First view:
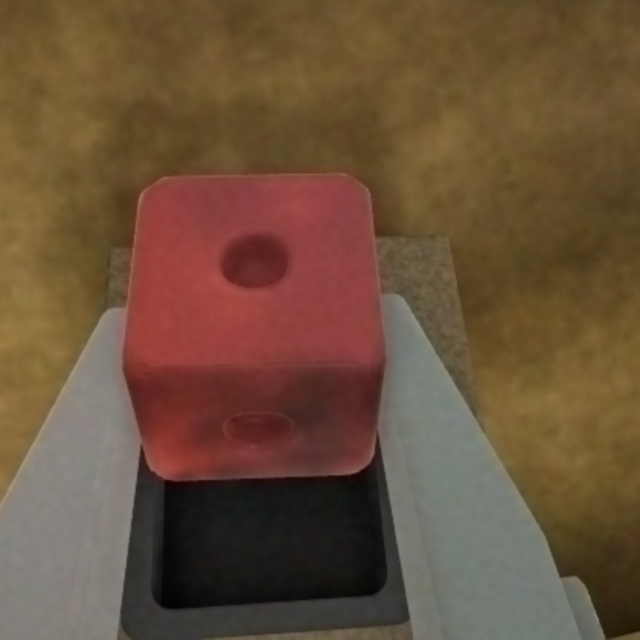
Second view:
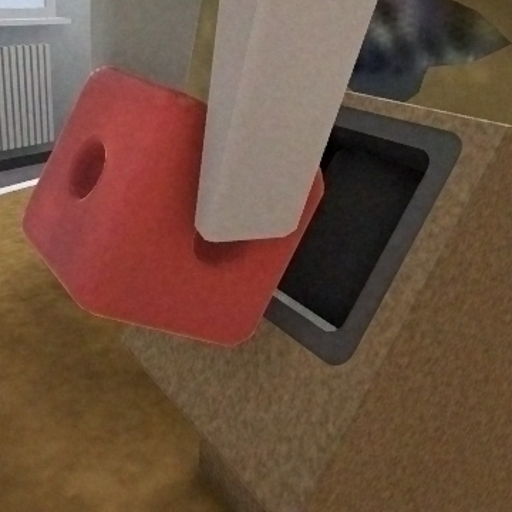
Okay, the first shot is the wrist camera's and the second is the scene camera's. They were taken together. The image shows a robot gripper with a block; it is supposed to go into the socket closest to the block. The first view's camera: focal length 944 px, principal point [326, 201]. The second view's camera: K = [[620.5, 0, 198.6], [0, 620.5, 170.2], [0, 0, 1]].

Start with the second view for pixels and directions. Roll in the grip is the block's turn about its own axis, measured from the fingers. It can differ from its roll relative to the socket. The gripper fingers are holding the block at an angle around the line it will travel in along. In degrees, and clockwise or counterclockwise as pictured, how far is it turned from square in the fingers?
2 degrees, clockwise
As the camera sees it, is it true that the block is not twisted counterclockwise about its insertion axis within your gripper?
Yes
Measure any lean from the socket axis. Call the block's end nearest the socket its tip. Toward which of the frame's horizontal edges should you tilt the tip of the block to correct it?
Toward the bottom edge
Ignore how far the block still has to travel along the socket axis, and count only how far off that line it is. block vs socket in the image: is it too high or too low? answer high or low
low
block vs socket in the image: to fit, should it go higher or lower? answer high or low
high
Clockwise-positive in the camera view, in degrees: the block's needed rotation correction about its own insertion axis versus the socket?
-2°
